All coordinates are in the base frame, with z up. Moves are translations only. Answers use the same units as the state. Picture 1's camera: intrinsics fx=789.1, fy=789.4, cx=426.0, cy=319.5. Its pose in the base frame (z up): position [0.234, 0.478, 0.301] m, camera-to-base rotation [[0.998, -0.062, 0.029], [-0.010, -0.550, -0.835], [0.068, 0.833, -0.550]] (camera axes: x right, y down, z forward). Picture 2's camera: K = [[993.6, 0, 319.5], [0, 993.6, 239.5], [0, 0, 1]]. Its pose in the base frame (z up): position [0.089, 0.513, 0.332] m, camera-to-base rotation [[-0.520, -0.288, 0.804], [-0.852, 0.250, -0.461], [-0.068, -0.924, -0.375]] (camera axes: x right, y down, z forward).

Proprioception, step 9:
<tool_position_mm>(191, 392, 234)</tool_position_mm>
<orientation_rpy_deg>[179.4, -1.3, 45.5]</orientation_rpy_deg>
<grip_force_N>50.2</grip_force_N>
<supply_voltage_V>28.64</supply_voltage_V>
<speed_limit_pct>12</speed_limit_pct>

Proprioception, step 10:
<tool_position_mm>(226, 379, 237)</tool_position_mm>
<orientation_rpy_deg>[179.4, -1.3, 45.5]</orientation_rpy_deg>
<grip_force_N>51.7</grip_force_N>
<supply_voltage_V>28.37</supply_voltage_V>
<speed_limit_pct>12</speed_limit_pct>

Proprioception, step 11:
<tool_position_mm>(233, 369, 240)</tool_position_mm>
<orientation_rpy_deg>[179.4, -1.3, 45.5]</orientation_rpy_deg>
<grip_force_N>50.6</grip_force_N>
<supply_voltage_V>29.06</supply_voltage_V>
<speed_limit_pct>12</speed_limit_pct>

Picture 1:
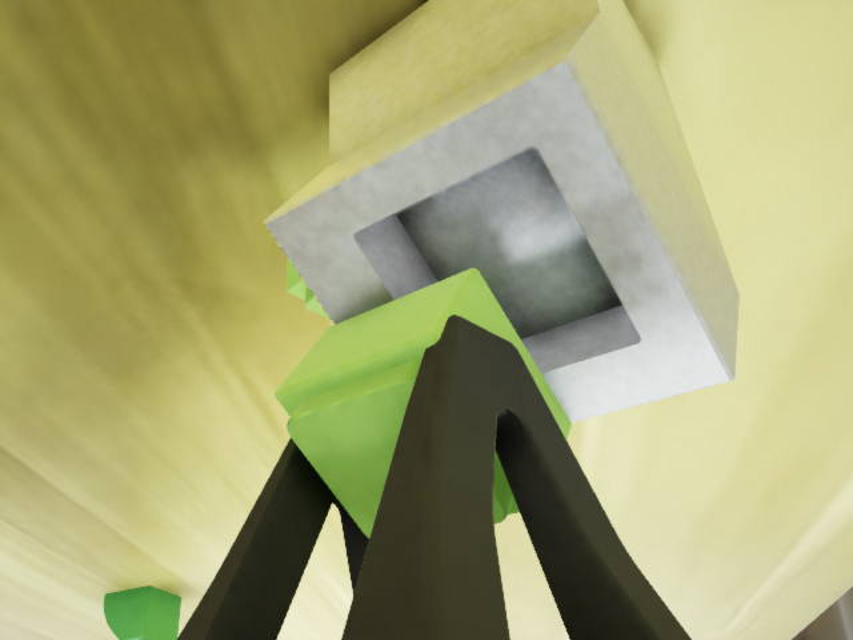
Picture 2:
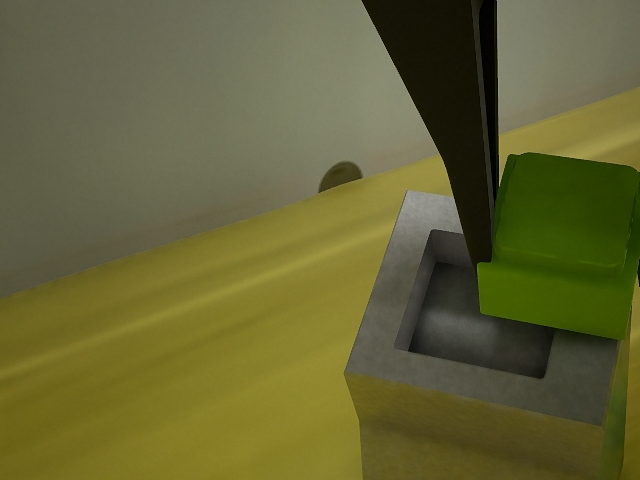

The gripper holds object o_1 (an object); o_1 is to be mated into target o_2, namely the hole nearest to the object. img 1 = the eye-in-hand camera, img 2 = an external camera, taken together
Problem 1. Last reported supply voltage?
29.06 V
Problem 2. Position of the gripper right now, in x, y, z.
(233, 369, 240)
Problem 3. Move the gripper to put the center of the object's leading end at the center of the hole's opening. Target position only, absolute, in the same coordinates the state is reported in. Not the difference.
(240, 386, 235)
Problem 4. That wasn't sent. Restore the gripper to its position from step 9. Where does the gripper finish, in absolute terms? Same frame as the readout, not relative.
(191, 392, 234)
